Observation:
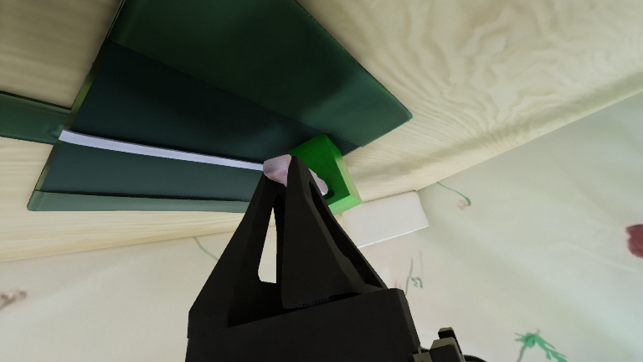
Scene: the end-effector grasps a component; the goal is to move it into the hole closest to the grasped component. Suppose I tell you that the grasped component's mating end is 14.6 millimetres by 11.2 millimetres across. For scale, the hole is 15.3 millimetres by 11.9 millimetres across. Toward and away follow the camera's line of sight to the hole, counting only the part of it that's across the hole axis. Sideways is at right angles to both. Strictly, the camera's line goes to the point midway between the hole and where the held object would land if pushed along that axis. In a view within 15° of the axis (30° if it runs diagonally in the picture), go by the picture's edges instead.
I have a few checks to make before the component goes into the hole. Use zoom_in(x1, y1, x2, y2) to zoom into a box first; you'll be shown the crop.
zoom_in(280, 160, 380, 260)
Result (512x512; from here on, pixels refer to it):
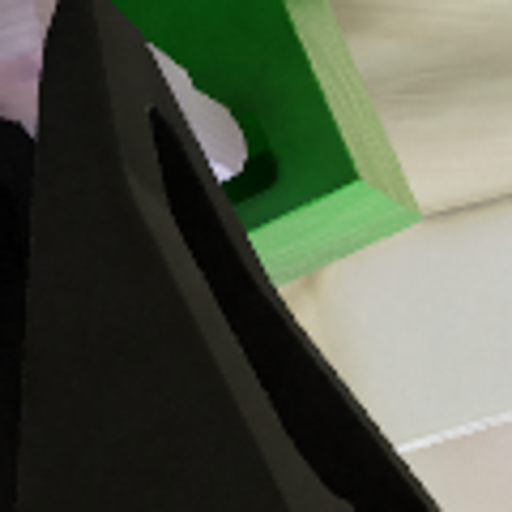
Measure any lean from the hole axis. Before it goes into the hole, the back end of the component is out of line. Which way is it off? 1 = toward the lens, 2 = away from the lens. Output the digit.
2
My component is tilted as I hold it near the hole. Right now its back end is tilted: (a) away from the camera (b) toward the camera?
a
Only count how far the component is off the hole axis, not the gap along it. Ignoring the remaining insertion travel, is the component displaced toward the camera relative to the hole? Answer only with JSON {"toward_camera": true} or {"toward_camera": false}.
{"toward_camera": false}
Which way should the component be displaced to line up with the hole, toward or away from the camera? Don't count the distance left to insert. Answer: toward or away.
toward
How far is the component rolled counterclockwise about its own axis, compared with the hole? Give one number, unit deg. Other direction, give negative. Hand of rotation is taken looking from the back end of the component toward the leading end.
-13
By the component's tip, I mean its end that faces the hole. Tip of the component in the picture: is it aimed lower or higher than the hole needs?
lower
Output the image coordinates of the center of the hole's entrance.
(221, 166)
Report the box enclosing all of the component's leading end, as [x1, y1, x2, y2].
[157, 121, 250, 192]
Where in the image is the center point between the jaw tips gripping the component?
(32, 30)
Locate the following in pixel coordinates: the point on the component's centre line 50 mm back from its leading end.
(36, 58)
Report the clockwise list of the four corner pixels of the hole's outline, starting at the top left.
(161, 152), (253, 106), (284, 181), (189, 227)
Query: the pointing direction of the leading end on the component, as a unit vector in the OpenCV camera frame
[0.35, 0.24, 0.91]
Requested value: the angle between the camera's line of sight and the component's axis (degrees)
24°
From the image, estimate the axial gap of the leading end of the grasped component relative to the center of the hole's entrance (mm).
2.4 mm
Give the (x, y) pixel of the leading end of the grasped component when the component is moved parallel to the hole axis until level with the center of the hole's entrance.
(208, 159)
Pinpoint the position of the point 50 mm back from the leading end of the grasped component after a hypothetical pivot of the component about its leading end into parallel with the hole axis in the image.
(38, 79)
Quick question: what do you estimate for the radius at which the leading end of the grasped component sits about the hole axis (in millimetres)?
2.2 mm
